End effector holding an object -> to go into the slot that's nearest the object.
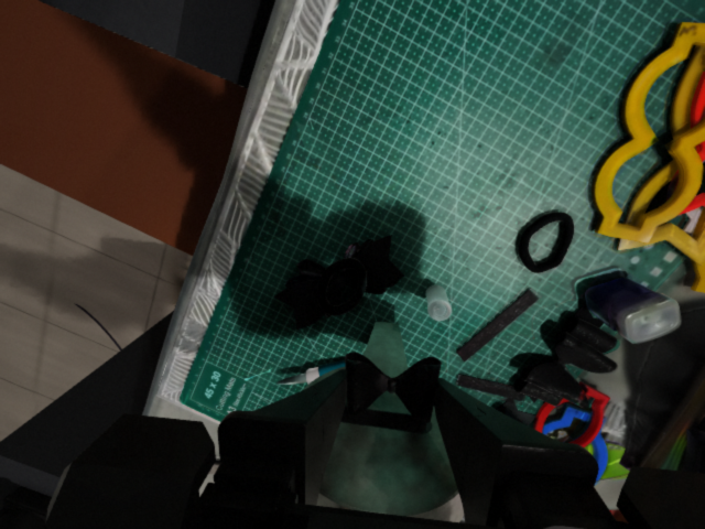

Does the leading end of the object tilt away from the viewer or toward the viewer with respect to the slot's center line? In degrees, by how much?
4° toward
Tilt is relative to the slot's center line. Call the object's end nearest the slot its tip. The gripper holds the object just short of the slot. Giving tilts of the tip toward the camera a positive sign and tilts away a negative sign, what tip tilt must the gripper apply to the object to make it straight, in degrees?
-4°
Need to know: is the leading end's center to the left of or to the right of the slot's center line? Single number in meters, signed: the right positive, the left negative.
0.004
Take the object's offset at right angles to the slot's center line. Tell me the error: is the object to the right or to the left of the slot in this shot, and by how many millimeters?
To the right, 4 millimeters
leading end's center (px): (388, 414)
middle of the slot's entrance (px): (380, 419)
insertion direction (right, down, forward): [-0.03, 0.94, 0.33]
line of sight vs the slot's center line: 46°
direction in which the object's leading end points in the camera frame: [-0.04, 0.96, 0.27]
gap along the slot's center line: 0.003 m
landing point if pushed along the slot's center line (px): (387, 419)
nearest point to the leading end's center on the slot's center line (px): (380, 414)
